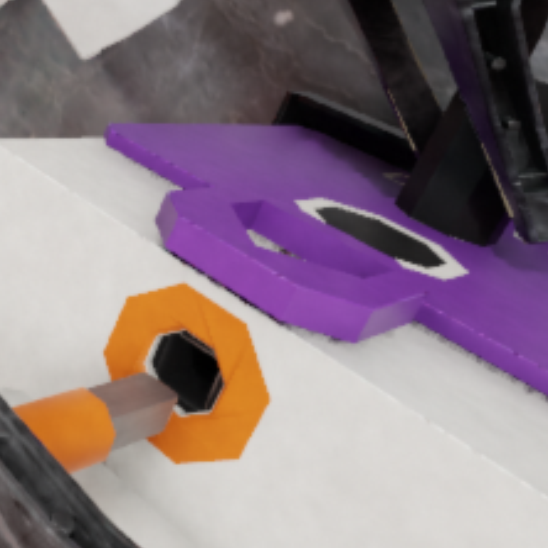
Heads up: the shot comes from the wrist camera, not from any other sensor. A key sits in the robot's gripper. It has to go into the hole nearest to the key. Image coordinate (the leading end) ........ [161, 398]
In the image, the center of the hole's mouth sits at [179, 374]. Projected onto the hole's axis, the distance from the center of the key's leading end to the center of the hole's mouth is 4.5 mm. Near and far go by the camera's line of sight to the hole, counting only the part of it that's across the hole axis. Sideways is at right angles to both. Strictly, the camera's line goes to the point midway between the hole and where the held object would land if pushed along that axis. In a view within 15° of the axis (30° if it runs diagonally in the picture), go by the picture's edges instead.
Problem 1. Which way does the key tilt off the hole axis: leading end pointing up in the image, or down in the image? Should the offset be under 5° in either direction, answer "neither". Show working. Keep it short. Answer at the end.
Leading end at [161, 398]
30 mm back along its center line: [52, 435]
If it were straight, that would be at [55, 436]
The difference has a component of 1.2 px up in the image
At about 6.55 px/mm, that's 1.2 / 6.55 = 0.2 mm
Its tail end leans asin(0.2 / 30) = 0° that way
Final answer: neither

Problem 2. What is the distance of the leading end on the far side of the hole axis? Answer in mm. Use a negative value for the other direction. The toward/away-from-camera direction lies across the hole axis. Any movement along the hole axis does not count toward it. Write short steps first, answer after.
Leading end at [161, 398], hole at [179, 374]
Gap along the axis ≈ 4.5 mm
Pushed straight in, it lands at [175, 393]
Its miss has a component of 11.6 px away from the camera
Scale that way ≈ 4.49 px/mm
Offset = 11.6 / 4.49 = 2.6 mm
Final answer: +2.6

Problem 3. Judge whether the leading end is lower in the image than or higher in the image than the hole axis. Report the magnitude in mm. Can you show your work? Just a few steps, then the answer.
Leading end at [161, 398], hole at [179, 374]
Gap along the axis ≈ 4.5 mm
Pushed straight in, it lands at [175, 393]
Its miss has a component of 17.0 px down in the image
Scale that way ≈ 5.67 px/mm
Offset = 17.0 / 5.67 = 3.0 mm
Final answer: Lower, 3.0 mm
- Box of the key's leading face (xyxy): [141, 372, 183, 424]
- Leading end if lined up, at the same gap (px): [166, 378]
